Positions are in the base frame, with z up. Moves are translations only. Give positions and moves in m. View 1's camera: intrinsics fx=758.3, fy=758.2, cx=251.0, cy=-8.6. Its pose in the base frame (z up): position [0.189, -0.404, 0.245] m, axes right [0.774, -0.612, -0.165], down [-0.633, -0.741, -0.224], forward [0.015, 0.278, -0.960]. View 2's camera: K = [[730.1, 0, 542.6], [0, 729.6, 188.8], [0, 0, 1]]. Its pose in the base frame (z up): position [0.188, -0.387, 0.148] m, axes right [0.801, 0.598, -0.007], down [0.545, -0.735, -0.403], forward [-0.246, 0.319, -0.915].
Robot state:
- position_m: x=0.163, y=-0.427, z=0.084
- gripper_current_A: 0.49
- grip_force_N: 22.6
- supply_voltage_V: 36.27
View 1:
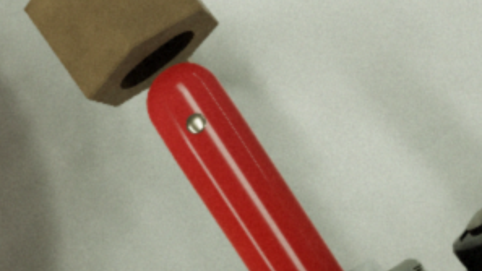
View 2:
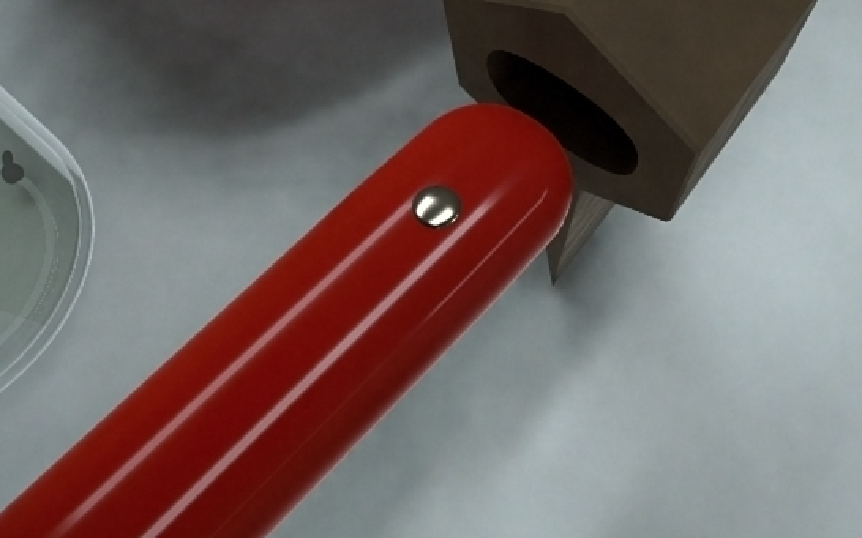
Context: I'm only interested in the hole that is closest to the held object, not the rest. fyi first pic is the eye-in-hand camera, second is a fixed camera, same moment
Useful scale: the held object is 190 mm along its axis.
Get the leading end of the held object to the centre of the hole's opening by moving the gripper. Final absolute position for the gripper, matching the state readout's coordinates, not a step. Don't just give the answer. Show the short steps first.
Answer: Now at x=0.163, y=-0.427, z=0.084
Move by x=0.000, y=0.004, z=-0.002
x: 0.163 + 0.000 = 0.163
y: -0.427 + 0.004 = -0.423
z: 0.084 - 0.002 = 0.082
Final answer: x=0.163, y=-0.423, z=0.082
